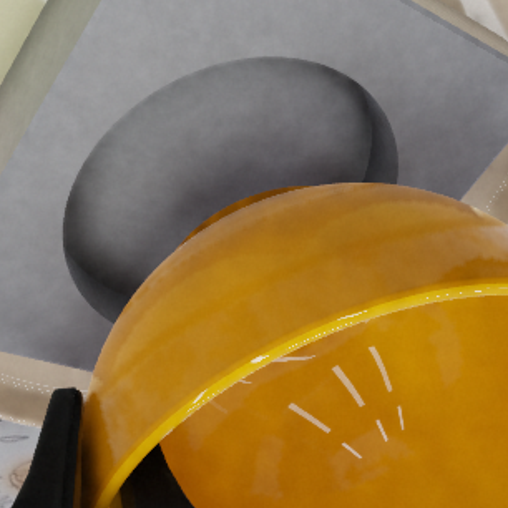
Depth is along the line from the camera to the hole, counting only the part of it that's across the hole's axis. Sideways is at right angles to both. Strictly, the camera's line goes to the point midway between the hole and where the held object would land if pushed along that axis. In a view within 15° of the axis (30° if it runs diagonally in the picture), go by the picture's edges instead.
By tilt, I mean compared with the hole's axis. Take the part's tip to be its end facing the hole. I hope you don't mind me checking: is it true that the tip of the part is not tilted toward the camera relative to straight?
No
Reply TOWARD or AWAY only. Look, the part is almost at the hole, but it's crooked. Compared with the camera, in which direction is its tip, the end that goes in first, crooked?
TOWARD
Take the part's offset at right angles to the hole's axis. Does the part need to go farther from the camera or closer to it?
Closer to the camera, by 6 mm.
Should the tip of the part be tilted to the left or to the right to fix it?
The tip should be tilted to the left.
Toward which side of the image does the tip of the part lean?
Right
